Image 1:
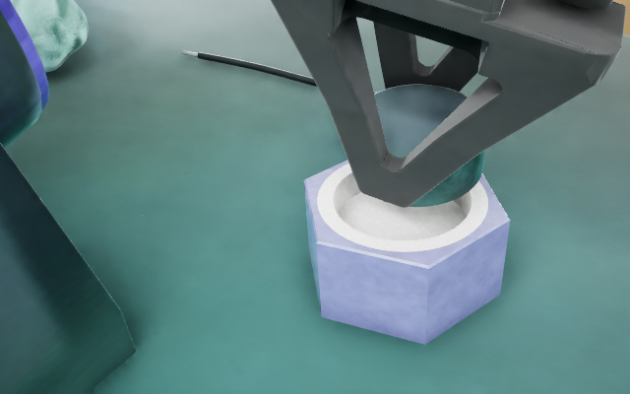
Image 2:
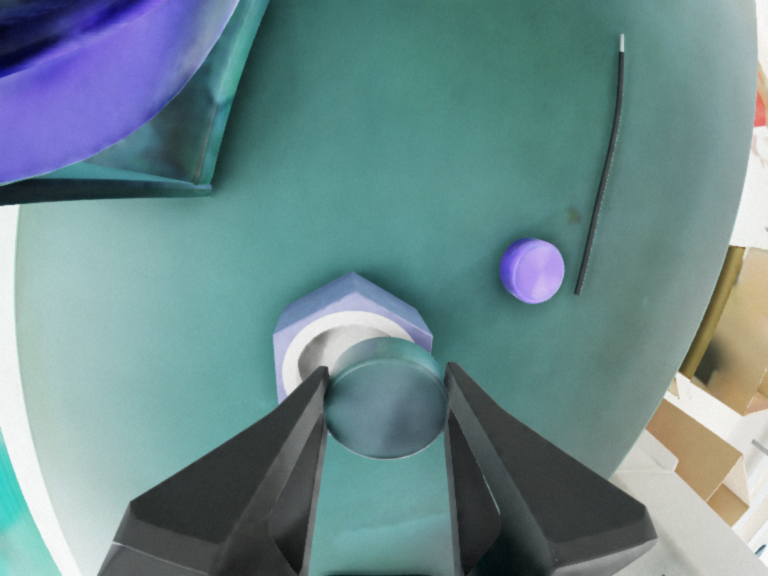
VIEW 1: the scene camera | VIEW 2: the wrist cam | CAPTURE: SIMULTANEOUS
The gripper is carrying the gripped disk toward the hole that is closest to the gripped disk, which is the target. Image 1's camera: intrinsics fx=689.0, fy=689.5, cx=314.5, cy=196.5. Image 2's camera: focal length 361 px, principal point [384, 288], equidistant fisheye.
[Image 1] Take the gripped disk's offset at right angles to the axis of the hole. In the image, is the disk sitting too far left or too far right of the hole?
Right

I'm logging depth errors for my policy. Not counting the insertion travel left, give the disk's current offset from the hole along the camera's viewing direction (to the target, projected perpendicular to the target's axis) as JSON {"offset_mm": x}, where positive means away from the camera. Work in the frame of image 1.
{"offset_mm": 9.9}

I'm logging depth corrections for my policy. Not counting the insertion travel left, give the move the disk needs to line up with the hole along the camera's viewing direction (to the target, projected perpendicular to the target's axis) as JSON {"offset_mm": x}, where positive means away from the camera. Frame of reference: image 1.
{"offset_mm": -9.9}

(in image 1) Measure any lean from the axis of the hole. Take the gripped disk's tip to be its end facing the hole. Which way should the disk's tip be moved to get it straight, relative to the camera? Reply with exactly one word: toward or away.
toward

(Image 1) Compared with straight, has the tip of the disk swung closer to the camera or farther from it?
farther

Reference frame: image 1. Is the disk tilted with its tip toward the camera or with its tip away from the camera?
It's tilted 7° with its tip away from the camera.
